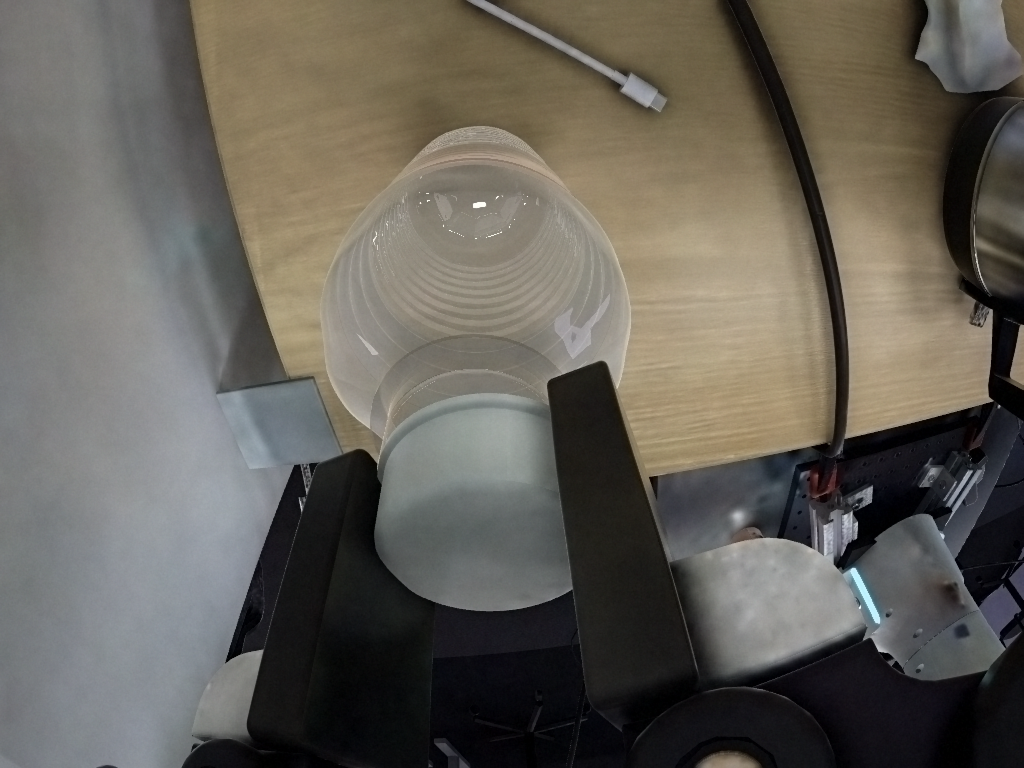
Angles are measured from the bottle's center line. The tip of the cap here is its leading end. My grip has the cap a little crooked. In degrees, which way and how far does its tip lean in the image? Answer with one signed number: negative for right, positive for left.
-2°

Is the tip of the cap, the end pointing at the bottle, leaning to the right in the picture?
Yes

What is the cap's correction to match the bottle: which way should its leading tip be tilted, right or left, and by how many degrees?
Left, 2 degrees

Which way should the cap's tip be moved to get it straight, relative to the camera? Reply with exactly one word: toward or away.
away

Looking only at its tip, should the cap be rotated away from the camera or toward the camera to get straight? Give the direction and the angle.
Away from the camera, 3°

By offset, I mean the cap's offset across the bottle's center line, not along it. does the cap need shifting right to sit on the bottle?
no
